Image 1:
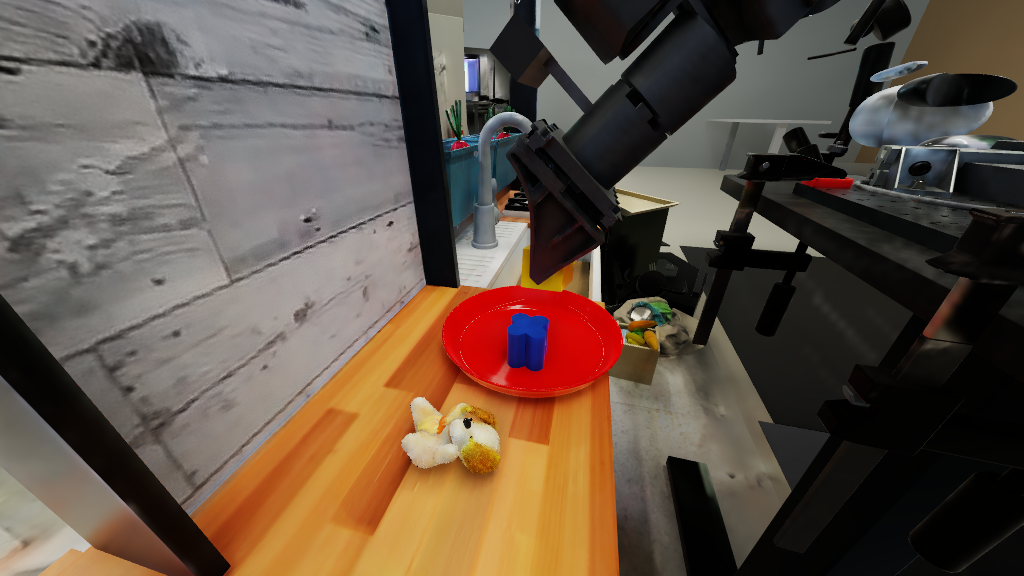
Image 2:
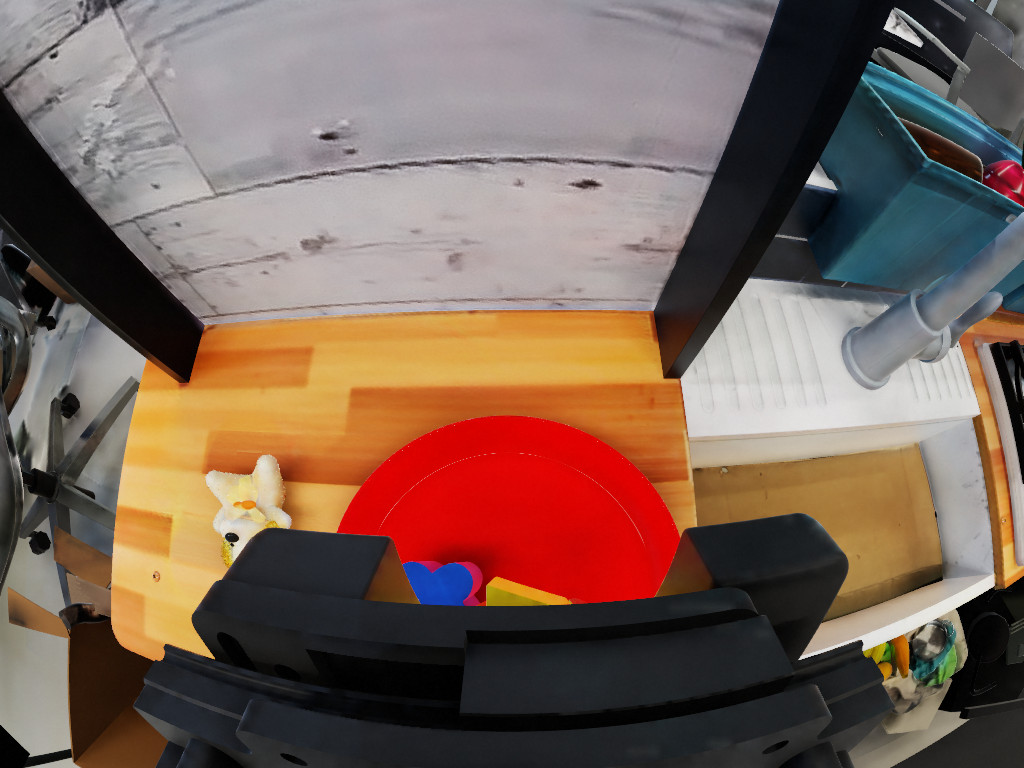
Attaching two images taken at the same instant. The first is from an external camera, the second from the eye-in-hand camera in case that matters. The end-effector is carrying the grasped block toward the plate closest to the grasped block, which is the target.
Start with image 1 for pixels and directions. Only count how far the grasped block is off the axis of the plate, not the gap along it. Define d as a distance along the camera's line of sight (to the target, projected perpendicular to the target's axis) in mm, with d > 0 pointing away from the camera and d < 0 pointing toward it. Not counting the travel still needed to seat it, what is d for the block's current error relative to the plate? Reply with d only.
9.4
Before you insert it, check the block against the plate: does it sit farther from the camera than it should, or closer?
Farther
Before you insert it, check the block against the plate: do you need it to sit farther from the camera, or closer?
Closer
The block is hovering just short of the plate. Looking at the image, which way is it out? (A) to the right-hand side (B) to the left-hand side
A
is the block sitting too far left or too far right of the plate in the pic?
too far right
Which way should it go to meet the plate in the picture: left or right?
Left
